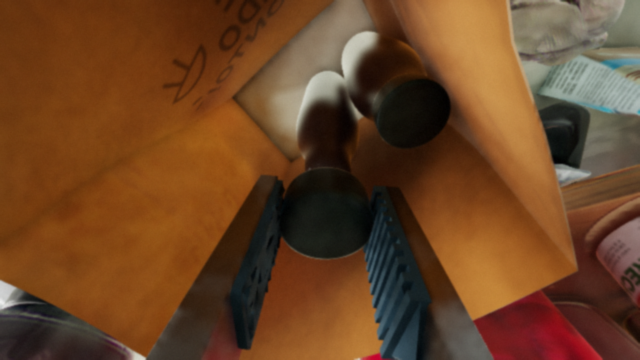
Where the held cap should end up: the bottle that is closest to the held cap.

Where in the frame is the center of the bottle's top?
[327, 179]
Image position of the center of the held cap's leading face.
[326, 201]
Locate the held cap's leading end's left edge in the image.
[284, 201]
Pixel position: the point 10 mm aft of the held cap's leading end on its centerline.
[326, 220]
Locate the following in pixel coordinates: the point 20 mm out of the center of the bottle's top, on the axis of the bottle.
[327, 204]
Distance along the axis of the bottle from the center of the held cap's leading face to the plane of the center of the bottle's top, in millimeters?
34 mm
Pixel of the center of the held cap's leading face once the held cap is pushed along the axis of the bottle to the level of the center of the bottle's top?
[326, 157]
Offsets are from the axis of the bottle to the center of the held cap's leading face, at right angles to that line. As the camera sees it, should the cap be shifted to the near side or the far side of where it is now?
the far side
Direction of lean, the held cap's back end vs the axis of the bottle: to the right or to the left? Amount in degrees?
1 degree right
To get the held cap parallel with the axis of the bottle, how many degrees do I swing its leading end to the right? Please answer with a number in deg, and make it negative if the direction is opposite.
1
